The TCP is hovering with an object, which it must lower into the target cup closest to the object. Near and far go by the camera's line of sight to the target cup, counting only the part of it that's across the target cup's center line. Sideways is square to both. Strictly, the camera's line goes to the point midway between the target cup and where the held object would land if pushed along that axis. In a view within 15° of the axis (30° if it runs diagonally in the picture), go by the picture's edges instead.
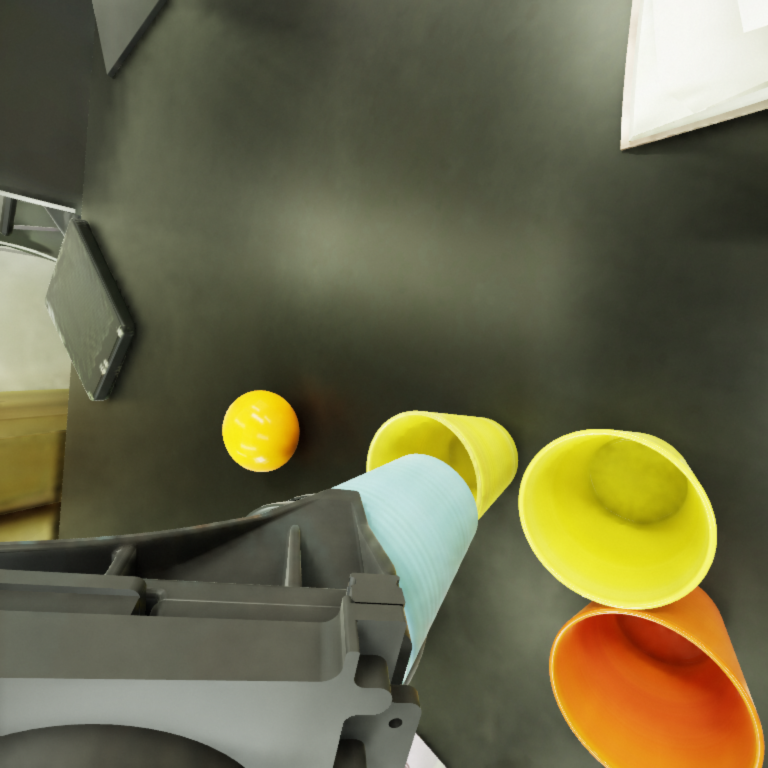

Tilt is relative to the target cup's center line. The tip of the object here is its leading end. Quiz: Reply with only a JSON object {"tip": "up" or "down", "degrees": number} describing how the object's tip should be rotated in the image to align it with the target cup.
{"tip": "down", "degrees": 13}
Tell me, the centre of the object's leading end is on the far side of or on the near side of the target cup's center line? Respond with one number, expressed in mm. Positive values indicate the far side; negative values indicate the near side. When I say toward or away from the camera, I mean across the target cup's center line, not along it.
-11.9
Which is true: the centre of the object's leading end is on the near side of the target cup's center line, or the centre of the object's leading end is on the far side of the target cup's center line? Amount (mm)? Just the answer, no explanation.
11.9 mm to the near side
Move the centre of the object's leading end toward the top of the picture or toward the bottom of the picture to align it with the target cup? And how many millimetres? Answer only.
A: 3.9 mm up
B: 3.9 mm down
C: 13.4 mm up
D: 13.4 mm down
C
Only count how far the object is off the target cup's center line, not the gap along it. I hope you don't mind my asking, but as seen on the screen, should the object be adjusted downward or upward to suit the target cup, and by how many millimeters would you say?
Upward, 13.4 mm
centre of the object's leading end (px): (430, 501)
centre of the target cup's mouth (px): (418, 478)
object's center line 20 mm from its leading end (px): (410, 520)
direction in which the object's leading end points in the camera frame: [0.58, -0.28, 0.77]
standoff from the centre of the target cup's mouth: 13.9 mm
